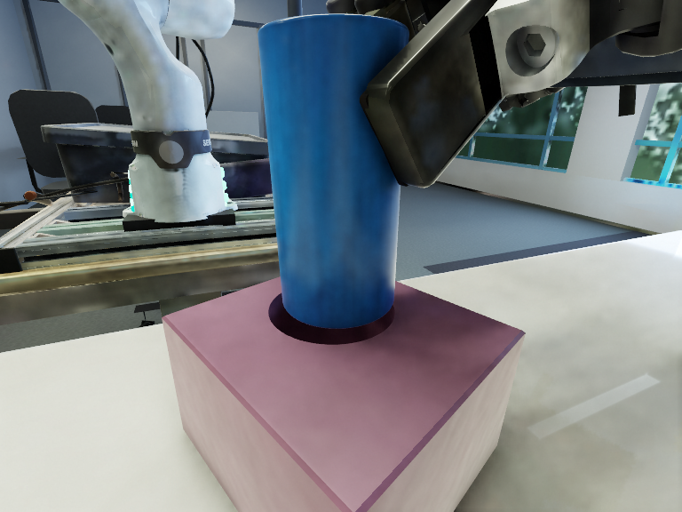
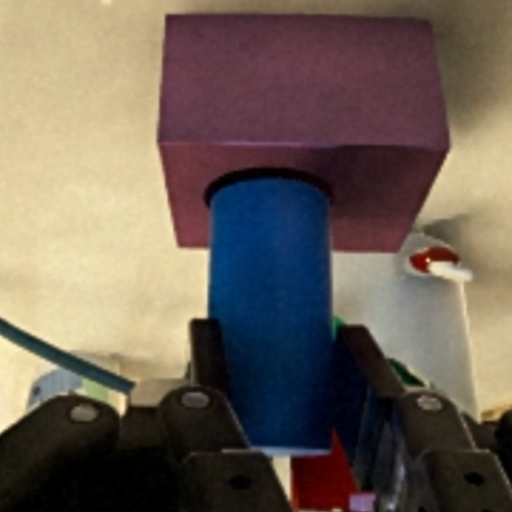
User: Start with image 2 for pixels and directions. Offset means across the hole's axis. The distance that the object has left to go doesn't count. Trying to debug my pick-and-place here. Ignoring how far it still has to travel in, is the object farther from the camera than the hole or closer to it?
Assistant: Closer
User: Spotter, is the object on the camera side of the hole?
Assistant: Yes
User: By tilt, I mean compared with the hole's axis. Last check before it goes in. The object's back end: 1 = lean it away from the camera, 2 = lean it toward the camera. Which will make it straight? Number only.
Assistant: 2
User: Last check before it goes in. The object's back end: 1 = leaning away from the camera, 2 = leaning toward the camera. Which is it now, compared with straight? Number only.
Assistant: 1
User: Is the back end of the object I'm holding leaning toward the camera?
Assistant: No.
